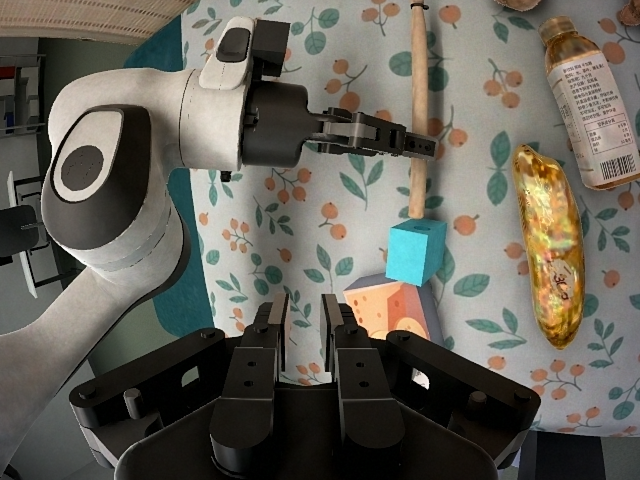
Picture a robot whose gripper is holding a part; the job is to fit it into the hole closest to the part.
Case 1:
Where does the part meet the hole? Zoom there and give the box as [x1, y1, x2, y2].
[350, 160, 450, 260]
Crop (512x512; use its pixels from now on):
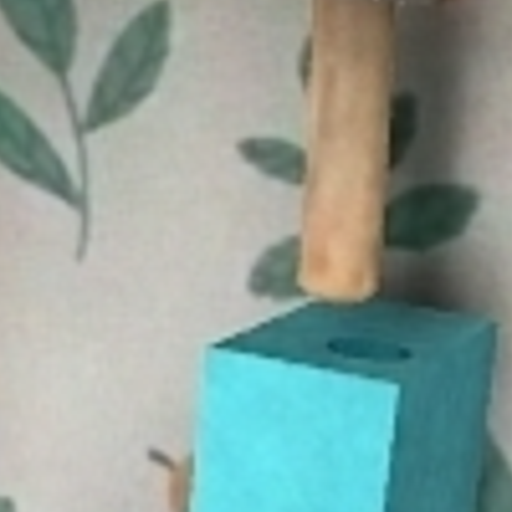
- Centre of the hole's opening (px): (369, 349)
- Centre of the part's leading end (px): (337, 301)
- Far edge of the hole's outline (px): (370, 339)
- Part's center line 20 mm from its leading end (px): (344, 200)
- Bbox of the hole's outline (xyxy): [326, 338, 412, 361]
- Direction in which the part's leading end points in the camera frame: [0.00, 0.96, 0.29]
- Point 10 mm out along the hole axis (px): (374, 300)
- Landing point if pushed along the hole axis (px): (333, 346)
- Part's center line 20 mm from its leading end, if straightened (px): (346, 200)
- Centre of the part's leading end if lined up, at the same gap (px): (374, 305)

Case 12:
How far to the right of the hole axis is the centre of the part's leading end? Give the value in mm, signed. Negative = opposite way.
-7.3
